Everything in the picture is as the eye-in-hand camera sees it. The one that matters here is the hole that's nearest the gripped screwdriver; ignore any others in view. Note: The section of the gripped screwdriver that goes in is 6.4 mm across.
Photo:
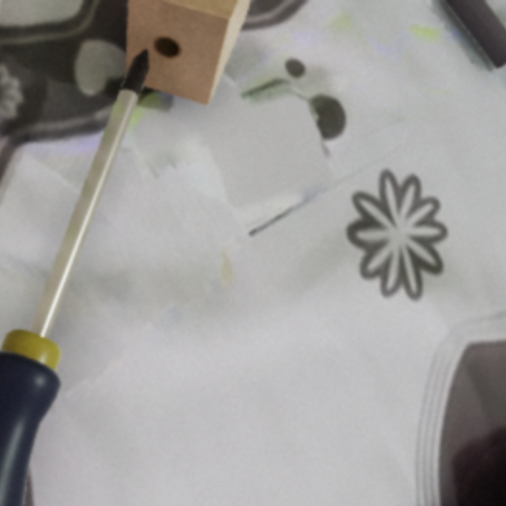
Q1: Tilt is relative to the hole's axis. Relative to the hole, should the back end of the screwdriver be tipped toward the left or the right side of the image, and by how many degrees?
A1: Toward the left side, 3.0 degrees
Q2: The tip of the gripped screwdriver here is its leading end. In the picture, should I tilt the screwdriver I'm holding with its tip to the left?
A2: No
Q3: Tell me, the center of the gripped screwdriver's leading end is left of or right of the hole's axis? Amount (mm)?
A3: 5.8 mm left
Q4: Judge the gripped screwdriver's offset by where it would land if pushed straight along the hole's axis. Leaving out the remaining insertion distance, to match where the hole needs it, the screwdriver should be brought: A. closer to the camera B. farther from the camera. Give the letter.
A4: B
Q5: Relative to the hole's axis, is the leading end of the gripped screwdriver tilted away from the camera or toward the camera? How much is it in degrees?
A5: 1.0° away
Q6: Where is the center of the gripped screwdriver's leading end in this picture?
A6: (145, 50)
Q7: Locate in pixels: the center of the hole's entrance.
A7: (167, 47)
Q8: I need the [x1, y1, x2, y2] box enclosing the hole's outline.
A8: [155, 38, 179, 56]
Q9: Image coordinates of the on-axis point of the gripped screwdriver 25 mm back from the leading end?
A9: (120, 118)
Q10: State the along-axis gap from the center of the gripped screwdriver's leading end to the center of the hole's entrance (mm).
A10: 6.4
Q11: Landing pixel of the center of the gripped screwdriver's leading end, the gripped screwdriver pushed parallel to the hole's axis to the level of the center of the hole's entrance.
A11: (153, 34)
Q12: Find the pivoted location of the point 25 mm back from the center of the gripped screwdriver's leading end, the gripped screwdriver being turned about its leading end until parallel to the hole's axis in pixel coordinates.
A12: (115, 117)
